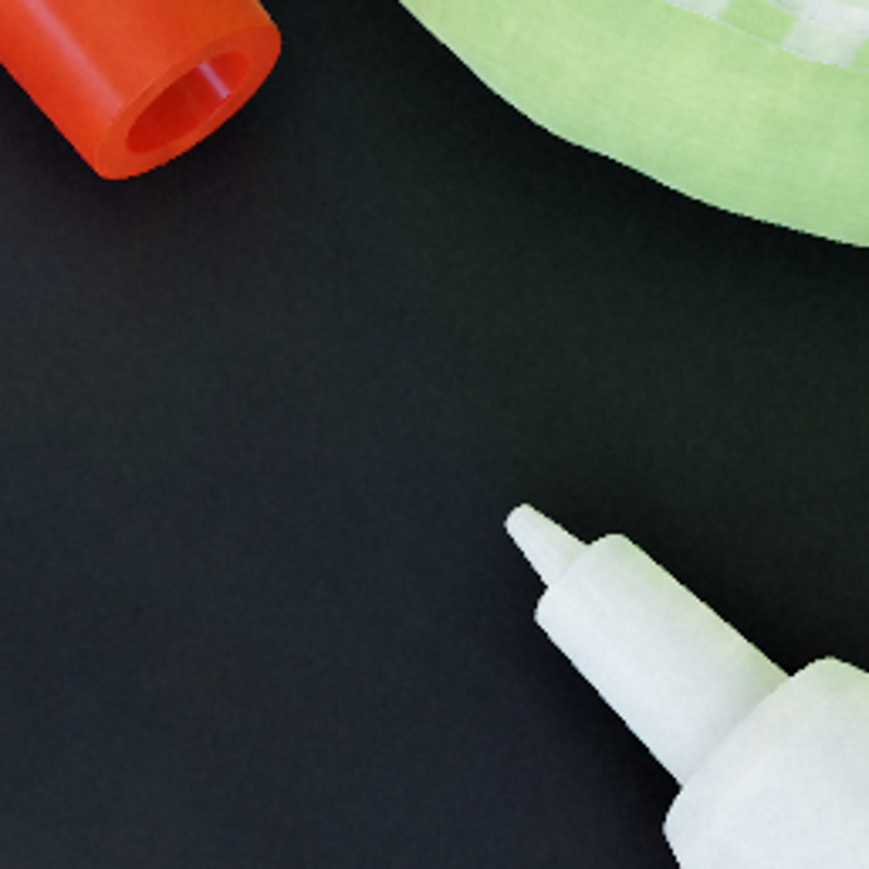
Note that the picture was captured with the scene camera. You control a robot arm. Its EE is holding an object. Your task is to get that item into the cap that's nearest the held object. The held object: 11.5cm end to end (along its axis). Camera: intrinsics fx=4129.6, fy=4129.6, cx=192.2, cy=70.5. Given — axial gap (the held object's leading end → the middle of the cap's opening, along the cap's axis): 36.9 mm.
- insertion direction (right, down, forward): [-0.58, -0.74, 0.34]
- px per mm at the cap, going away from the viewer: 4.8
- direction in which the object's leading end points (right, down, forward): [-0.66, -0.63, 0.41]
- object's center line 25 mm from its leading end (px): (782, 777)

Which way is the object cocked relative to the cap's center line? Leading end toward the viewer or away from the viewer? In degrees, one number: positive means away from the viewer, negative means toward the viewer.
4
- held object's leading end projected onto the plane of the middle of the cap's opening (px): (193, 104)
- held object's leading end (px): (514, 514)
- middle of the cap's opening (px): (189, 103)
